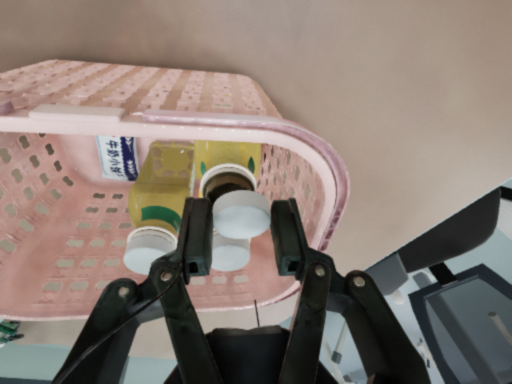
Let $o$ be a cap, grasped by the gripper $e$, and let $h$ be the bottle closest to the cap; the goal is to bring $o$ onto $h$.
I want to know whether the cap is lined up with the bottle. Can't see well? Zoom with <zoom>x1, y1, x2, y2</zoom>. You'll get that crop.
<zoom>200, 140, 320, 260</zoom>
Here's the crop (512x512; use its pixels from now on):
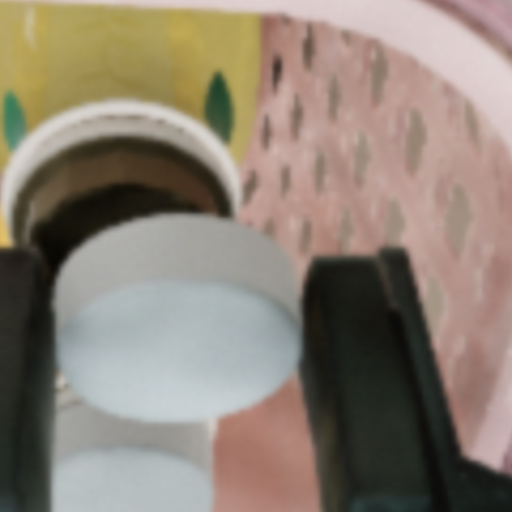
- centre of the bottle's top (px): (125, 261)
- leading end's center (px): (177, 293)
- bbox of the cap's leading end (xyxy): [55, 212, 298, 362]
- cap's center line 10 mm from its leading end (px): (180, 345)
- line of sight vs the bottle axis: 41.7 deg
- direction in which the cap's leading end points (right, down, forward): [-0.08, -0.75, 0.66]
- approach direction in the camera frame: [-0.11, -0.64, 0.76]
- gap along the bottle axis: 8.5 mm
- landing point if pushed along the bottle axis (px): (174, 258)
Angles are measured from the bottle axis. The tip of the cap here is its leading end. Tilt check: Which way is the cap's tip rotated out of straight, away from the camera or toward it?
The tip is rotated 8.8° toward the camera.
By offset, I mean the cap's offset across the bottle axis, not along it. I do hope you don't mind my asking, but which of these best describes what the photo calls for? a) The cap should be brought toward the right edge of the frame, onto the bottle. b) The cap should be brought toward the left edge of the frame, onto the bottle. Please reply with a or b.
b
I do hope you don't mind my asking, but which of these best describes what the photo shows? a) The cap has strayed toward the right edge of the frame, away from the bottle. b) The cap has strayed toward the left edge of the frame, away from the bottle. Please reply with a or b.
a
